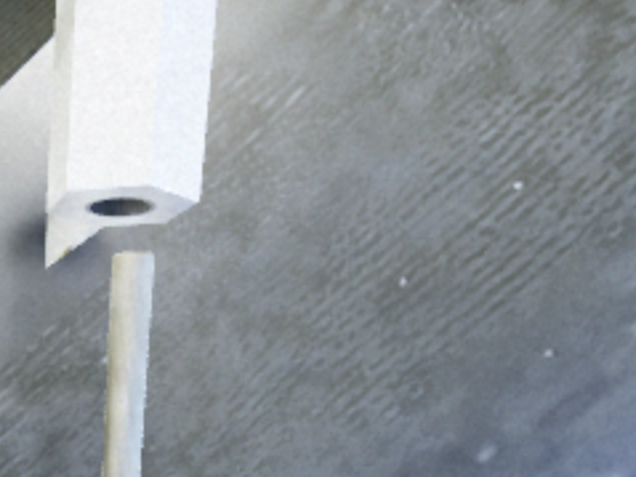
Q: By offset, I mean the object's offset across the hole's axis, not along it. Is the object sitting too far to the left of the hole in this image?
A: No

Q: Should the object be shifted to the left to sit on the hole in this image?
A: Yes

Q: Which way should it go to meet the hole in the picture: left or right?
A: Left

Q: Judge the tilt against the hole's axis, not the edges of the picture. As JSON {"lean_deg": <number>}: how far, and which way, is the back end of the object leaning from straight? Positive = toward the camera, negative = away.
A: {"lean_deg": -9.5}

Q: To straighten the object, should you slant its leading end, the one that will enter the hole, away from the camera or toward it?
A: away

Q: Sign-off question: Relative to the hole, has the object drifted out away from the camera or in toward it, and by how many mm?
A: In toward the camera, 5 mm

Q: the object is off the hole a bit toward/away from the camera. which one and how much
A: toward, 5 mm
